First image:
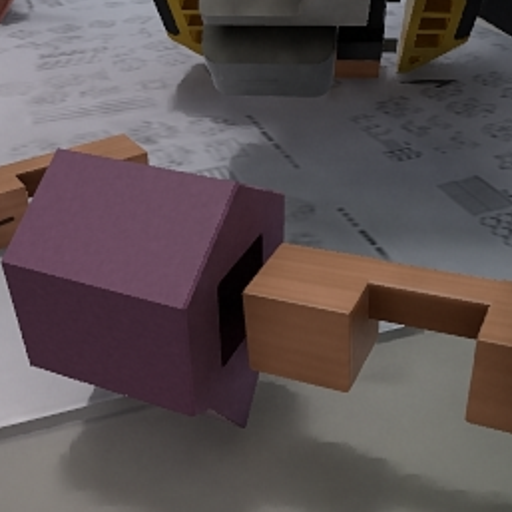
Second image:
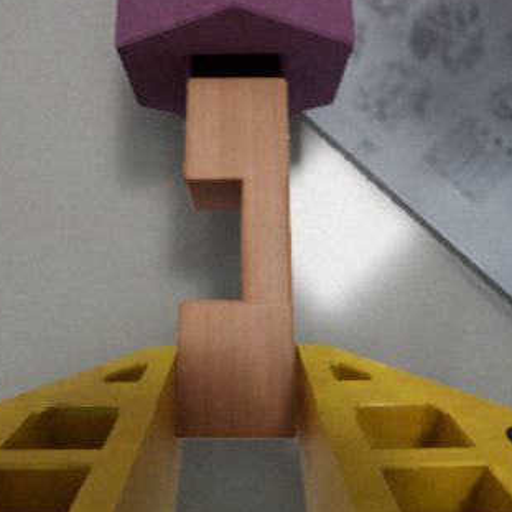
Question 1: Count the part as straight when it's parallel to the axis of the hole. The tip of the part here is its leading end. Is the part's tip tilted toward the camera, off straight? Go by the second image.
No.
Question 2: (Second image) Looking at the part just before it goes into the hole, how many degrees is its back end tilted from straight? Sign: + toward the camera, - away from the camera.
+3°
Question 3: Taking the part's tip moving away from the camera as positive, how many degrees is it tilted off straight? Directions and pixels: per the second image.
3°
